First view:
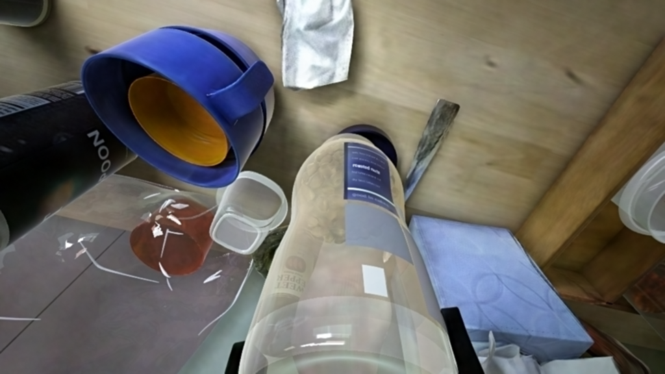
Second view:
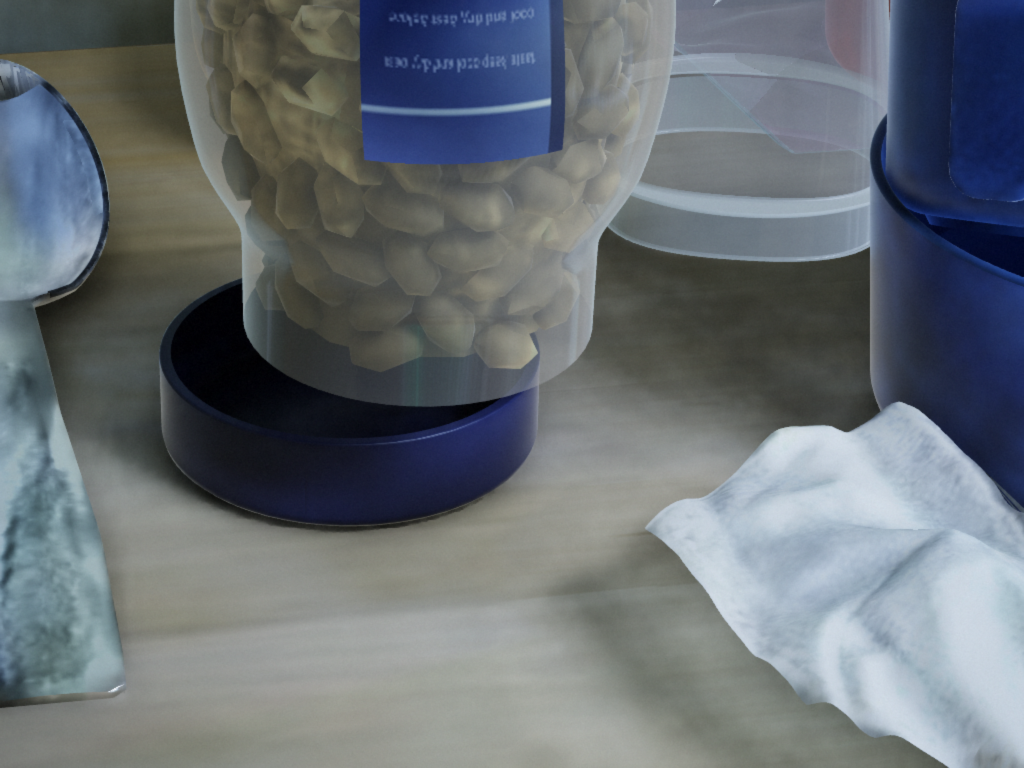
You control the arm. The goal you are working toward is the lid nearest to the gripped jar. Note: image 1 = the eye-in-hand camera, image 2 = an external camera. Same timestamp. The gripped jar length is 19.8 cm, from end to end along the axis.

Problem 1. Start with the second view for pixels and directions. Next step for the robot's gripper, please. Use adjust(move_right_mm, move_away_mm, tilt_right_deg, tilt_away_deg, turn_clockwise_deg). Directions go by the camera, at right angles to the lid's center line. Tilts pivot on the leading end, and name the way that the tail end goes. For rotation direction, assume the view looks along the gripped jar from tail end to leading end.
adjust(-11.8, -5.8, 0, 0, 0)
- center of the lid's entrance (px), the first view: (361, 163)
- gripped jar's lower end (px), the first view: (347, 164)
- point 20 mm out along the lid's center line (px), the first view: (362, 173)
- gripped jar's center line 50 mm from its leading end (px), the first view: (347, 192)
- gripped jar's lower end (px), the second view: (418, 320)
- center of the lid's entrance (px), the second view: (350, 347)
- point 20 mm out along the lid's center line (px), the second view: (349, 245)
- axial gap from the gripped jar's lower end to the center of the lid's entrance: 2 mm
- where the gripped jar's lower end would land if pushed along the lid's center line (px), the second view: (418, 332)
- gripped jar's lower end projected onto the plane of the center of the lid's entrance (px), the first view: (347, 163)

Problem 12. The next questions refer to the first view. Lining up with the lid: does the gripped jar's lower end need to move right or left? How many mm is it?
right, 13 mm
